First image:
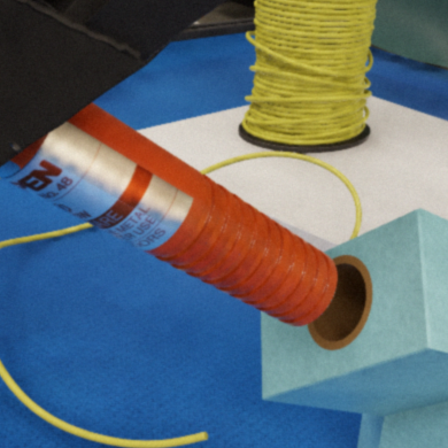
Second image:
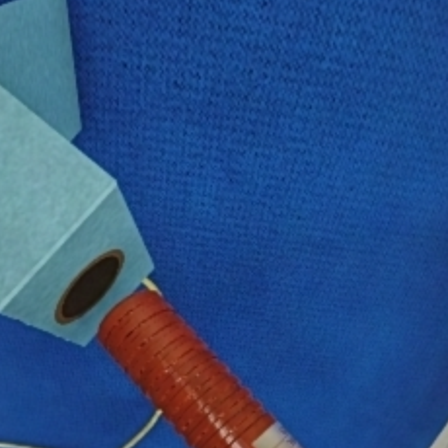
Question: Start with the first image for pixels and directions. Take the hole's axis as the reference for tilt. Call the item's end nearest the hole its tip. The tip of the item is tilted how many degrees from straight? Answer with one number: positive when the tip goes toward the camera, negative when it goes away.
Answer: -4°

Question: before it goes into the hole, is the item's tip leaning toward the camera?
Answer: no

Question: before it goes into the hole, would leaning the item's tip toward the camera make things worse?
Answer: no

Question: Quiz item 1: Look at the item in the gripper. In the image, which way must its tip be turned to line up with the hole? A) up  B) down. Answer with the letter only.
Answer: A

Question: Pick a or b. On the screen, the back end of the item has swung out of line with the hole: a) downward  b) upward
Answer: b

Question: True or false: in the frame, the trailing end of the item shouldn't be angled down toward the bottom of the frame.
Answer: False

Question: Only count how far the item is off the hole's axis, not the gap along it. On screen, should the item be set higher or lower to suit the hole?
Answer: lower

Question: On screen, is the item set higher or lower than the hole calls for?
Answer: higher

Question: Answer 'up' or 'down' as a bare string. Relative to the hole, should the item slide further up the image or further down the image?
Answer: down

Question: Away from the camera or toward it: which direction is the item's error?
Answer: Toward the camera.

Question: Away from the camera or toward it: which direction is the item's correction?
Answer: Away from the camera.

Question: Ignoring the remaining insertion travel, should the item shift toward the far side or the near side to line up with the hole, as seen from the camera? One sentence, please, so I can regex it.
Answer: It should shift toward the far side.
